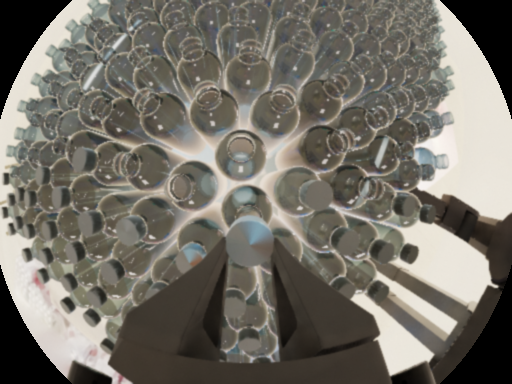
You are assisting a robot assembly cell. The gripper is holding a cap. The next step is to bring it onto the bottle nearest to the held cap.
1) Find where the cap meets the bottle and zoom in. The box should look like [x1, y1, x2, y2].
[190, 180, 290, 280]
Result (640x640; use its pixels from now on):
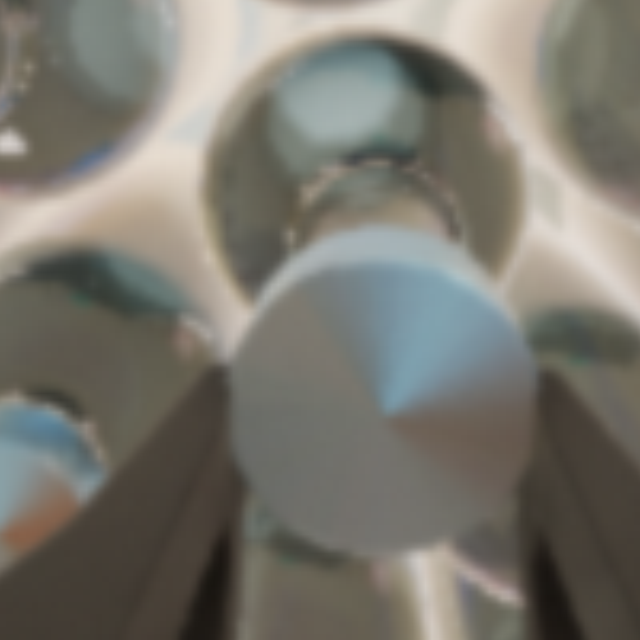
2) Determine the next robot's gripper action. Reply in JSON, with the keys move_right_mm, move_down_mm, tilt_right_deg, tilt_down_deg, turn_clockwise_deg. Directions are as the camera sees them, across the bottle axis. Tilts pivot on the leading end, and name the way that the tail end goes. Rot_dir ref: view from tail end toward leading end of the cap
{"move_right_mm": 2.1, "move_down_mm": -1.0, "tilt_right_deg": 3, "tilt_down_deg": 1, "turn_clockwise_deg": 0}
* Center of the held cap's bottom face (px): [382, 362]
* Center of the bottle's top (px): [381, 264]
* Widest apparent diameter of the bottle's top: 181 px
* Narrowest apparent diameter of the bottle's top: 173 px
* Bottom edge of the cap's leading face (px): [383, 489]
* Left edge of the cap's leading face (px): [244, 361]
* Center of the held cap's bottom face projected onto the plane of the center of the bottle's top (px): [365, 271]
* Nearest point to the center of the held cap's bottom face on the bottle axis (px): [403, 352]
